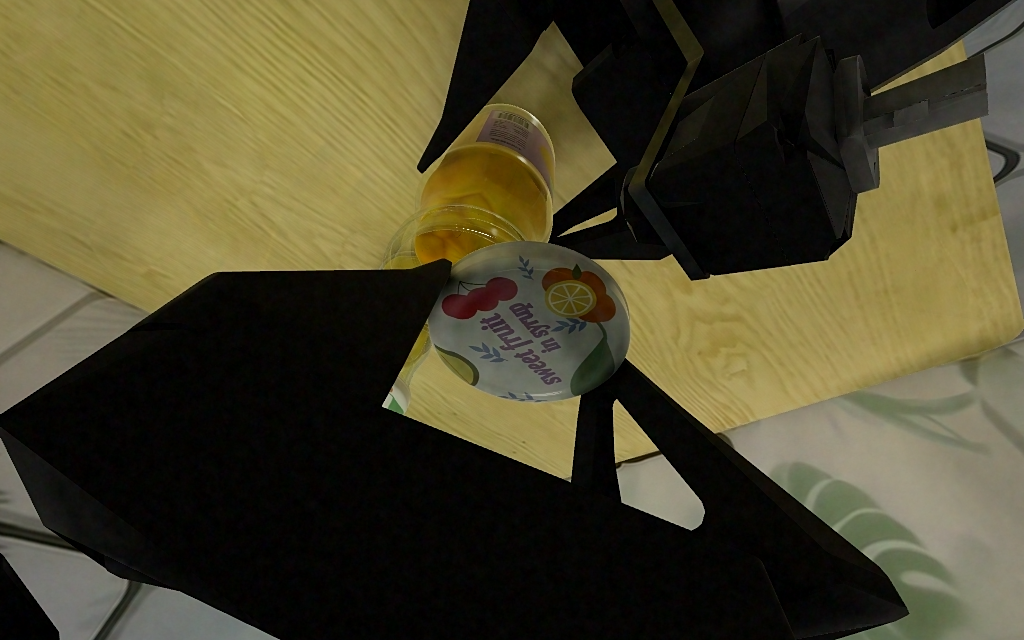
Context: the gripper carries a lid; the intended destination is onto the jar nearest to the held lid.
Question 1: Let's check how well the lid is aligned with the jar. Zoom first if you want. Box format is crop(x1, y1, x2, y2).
crop(310, 0, 800, 490)
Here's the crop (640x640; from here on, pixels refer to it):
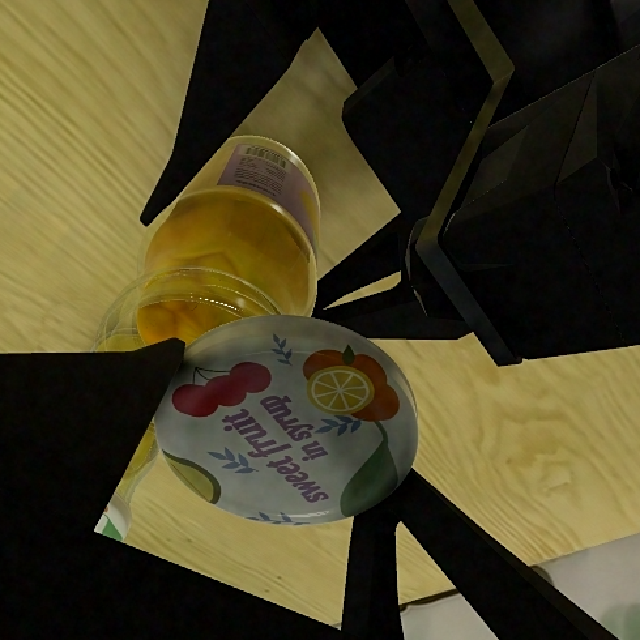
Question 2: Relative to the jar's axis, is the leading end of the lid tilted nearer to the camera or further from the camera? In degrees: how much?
0.9° further
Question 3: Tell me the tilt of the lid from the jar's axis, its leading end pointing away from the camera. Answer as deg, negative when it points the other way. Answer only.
0.9
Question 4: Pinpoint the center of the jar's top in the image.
(194, 383)
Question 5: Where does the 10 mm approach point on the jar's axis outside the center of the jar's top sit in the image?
(186, 408)
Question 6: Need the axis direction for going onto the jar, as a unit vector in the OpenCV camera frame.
[0.10, -0.69, 0.72]
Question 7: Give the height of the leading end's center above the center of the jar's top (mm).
15.5
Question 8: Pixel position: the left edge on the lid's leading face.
(160, 397)
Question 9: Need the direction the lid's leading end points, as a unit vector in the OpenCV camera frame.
[0.11, -0.67, 0.73]
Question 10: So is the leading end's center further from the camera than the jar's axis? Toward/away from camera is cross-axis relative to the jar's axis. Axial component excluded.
no
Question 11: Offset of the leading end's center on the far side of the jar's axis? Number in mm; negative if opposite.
-6.8
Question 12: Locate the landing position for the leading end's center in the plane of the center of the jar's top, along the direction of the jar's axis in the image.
(289, 383)
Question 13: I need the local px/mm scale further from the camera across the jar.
2.8
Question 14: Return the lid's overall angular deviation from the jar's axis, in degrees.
1.3
